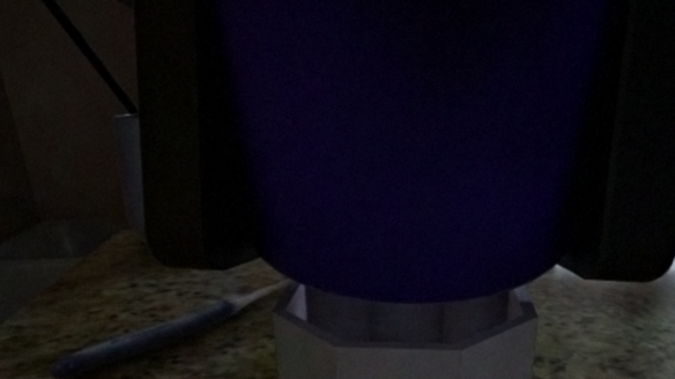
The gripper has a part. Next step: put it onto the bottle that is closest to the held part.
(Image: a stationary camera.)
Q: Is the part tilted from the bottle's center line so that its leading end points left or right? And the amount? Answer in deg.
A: 1° left
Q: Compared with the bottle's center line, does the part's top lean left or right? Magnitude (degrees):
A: 1° right
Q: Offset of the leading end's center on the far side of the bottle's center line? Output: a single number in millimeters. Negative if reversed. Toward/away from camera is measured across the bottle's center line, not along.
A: +1.8
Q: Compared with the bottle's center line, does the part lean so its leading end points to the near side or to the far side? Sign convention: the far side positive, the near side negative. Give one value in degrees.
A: +10
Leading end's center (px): (406, 231)
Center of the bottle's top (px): (405, 293)
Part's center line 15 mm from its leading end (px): (411, 95)
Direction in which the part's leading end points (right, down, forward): [0.01, 0.82, 0.57]
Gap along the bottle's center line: 7.1 mm
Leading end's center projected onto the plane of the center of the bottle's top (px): (406, 288)
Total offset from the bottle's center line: 1.8 mm
